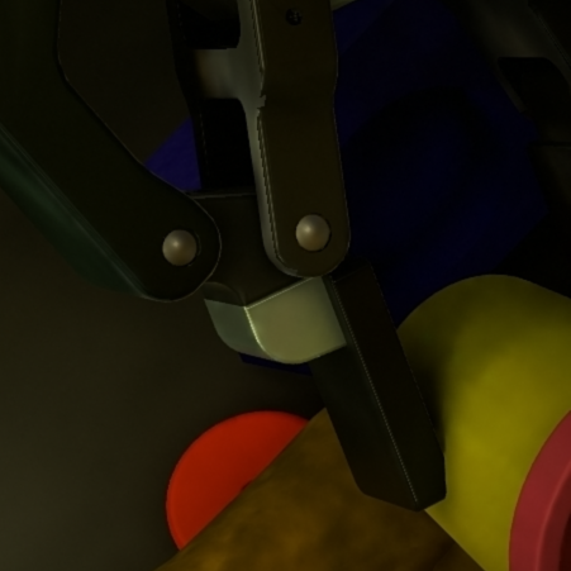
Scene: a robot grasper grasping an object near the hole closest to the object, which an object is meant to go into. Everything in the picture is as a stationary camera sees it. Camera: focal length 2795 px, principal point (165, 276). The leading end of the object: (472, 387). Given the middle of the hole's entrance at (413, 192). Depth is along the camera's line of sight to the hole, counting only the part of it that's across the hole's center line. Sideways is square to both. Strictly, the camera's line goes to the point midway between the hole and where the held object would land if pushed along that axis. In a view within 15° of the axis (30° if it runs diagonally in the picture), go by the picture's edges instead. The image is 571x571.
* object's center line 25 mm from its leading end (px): (560, 446)
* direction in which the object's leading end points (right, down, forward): [-0.42, -0.31, 0.85]
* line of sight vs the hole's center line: 45°
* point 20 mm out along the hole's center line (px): (479, 244)
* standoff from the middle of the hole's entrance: 5.56 cm
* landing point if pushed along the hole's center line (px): (283, 227)

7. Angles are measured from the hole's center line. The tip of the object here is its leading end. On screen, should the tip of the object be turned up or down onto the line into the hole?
up

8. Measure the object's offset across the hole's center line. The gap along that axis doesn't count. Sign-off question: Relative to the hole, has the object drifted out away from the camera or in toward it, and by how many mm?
In toward the camera, 18.7 mm

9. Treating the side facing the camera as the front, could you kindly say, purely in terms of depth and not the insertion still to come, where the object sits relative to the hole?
In front of it

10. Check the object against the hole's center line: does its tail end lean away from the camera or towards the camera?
towards

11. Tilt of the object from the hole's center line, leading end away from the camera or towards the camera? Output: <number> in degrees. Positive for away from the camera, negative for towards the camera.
10
